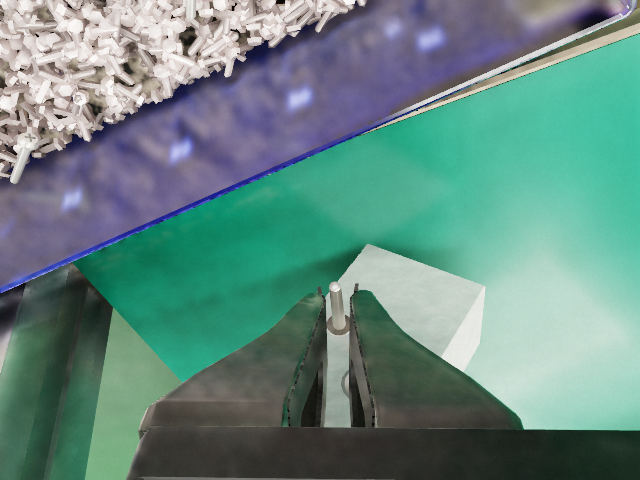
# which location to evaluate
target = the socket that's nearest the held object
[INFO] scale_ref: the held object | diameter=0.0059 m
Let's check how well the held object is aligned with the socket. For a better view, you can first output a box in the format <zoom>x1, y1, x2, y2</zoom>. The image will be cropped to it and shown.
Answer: <zoom>190, 220, 430, 460</zoom>
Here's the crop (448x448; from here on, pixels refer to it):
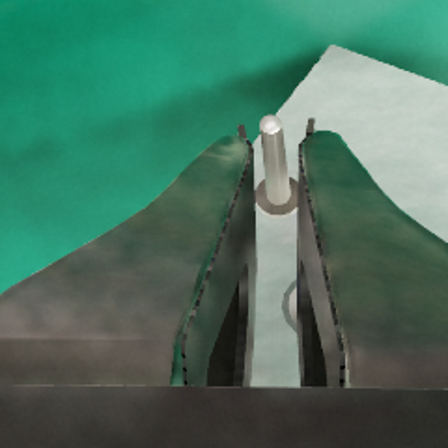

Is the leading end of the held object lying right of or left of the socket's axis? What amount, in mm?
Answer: 5 mm left

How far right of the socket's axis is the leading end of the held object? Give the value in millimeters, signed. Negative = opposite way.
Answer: -5

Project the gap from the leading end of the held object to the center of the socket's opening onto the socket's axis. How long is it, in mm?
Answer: 22 mm

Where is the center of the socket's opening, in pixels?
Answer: [325, 304]

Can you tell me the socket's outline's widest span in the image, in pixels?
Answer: 74

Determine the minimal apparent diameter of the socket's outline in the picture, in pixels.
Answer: 61

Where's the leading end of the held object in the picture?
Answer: [279, 203]

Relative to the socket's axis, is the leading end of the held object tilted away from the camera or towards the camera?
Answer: away

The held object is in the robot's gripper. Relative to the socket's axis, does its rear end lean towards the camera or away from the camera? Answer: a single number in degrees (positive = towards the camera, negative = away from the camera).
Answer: 10

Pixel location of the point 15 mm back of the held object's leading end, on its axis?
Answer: [272, 141]

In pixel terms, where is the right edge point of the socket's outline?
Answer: [363, 301]

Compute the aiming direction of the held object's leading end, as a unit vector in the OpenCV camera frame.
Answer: [0.07, 0.59, 0.81]
